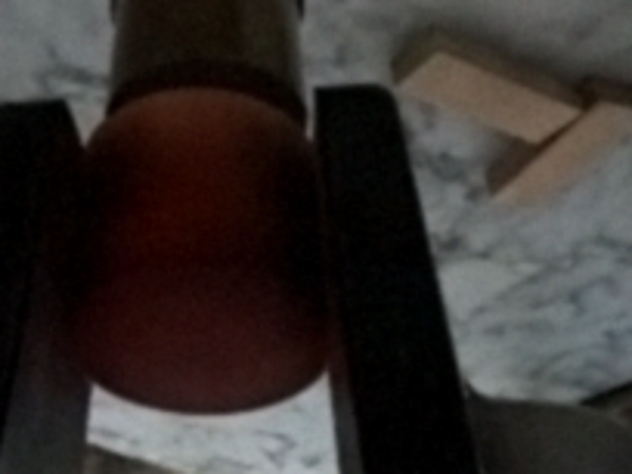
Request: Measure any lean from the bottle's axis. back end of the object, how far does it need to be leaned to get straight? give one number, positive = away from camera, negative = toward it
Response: +9.0°
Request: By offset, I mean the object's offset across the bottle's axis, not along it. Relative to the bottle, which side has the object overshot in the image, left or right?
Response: Left
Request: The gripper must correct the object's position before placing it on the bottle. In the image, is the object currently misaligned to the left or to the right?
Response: To the left
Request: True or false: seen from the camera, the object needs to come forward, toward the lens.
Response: True
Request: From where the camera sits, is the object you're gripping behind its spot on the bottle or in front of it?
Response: Behind
